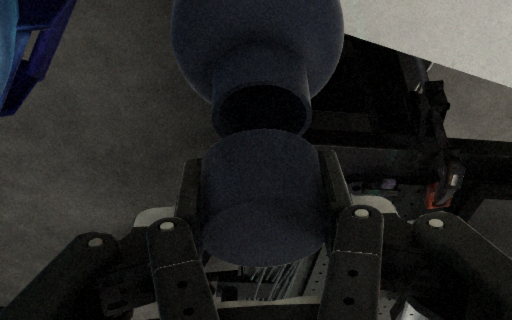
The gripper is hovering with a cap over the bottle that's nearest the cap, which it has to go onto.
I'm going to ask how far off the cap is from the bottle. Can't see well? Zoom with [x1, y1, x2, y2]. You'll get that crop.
[150, 60, 380, 290]
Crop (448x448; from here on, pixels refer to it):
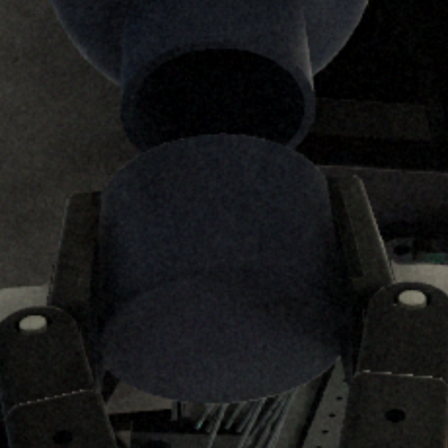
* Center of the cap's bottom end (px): (215, 210)
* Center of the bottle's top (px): (218, 113)
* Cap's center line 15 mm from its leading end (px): (219, 278)
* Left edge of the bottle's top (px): (120, 118)
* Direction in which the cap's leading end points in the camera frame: [-0.05, -0.77, 0.63]
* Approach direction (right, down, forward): [-0.03, -0.77, 0.64]
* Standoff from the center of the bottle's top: 17.8 mm
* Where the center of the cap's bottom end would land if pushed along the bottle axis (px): (211, 138)

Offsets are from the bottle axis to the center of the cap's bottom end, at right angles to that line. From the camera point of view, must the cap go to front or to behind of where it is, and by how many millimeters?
To front, 6.7 mm

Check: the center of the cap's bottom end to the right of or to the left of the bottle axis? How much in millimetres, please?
1.4 mm left

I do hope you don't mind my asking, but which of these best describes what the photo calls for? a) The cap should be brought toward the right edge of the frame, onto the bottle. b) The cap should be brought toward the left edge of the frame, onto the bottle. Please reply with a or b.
a
